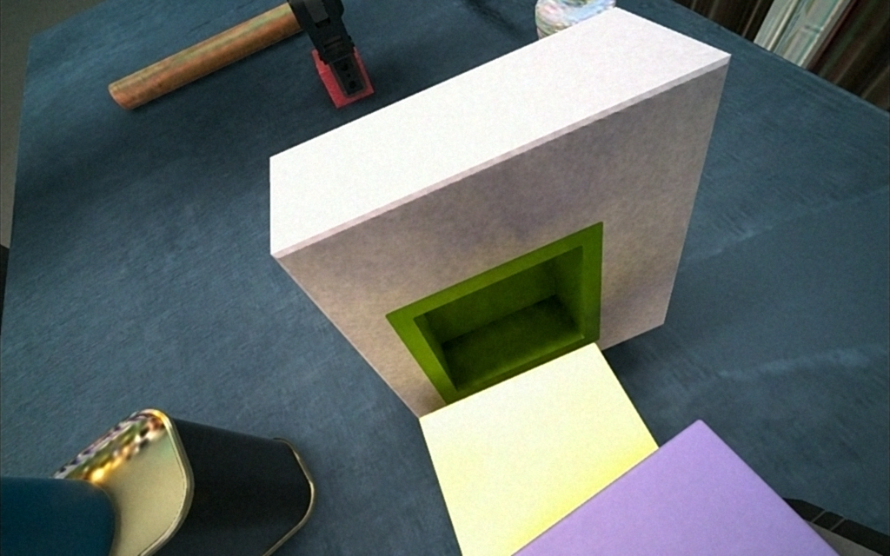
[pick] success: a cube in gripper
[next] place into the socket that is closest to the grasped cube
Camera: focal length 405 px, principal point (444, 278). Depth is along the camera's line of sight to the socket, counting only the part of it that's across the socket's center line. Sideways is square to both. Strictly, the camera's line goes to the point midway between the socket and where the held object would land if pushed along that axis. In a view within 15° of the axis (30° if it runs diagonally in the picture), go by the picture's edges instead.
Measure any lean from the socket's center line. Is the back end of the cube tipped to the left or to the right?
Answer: right
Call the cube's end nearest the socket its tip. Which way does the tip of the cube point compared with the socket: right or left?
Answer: Left
